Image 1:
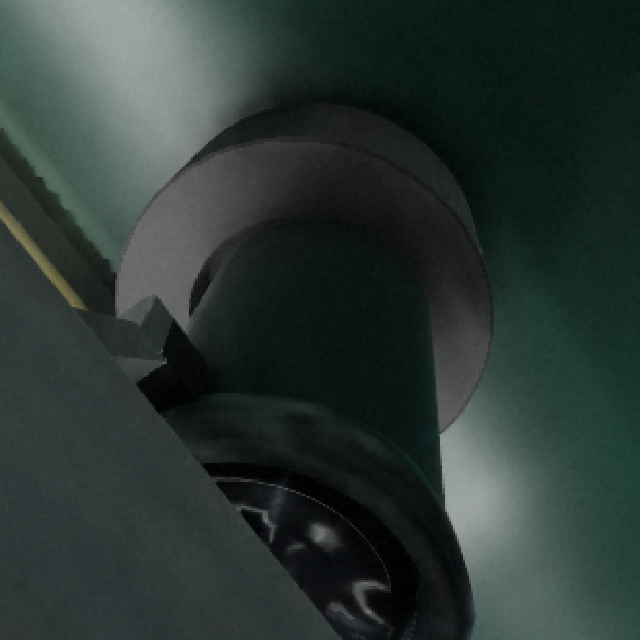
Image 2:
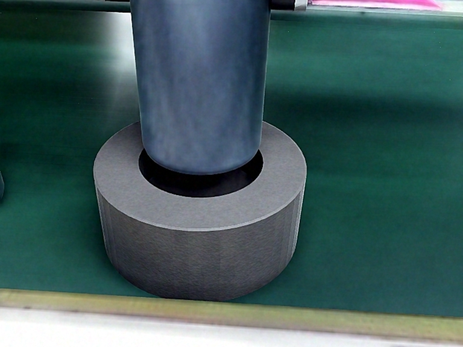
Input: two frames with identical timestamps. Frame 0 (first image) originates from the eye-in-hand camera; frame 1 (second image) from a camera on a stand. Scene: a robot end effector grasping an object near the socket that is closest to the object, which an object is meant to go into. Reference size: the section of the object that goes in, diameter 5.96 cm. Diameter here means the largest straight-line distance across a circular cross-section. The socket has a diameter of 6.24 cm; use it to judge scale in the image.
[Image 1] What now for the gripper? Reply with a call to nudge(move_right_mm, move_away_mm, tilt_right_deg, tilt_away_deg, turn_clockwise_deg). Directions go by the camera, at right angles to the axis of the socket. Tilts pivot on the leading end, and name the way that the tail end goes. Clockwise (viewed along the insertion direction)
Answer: nudge(-4.9, 5.8, 0, 0, 0)
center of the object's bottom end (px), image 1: (319, 317)
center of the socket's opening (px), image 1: (299, 323)
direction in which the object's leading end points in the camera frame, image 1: [0.12, -0.34, 0.93]
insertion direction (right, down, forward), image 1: [0.11, -0.34, 0.93]
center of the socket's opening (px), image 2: (201, 159)
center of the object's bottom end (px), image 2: (202, 143)
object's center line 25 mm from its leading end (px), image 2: (201, 99)
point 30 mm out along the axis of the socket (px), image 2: (201, 106)
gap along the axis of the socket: 4 mm
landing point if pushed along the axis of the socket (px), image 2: (202, 150)
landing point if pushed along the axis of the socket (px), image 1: (321, 310)
